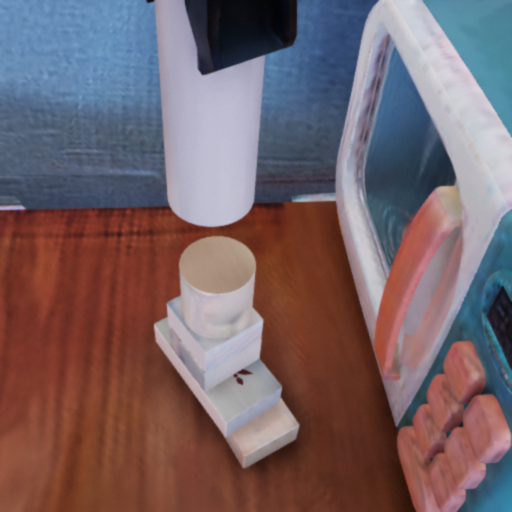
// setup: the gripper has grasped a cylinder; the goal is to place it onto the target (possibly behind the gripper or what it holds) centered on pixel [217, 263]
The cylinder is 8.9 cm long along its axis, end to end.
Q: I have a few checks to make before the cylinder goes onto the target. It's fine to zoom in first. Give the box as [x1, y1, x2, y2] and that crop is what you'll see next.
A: [70, 10, 370, 310]
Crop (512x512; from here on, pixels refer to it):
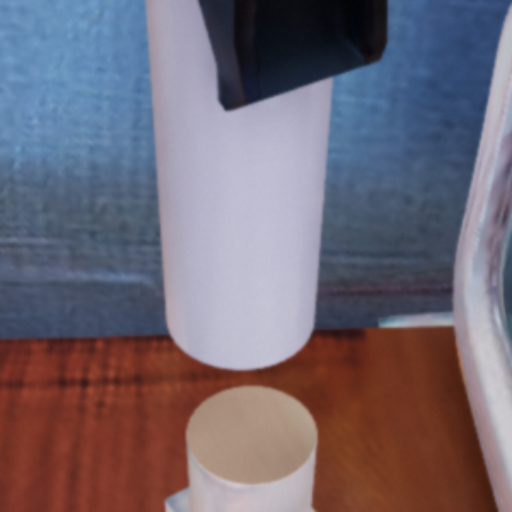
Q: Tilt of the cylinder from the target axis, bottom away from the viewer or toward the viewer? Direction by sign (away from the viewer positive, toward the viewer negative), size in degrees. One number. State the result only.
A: -1.1
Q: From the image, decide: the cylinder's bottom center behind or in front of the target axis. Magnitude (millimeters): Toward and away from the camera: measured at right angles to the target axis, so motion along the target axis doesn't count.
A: behind, 2.2 mm
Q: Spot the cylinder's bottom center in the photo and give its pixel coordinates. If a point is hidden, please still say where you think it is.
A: [240, 318]
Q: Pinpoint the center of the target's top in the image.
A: [252, 433]
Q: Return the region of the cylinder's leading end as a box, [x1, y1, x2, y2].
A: [166, 271, 314, 371]
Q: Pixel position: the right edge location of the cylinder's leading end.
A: [314, 320]
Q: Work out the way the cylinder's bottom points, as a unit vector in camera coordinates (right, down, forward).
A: [-0.06, 0.67, 0.74]
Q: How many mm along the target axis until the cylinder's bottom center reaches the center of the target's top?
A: 33.4 mm
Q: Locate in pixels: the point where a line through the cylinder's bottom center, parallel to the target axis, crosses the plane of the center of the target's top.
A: [240, 425]
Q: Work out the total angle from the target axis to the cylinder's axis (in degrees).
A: 1.1°
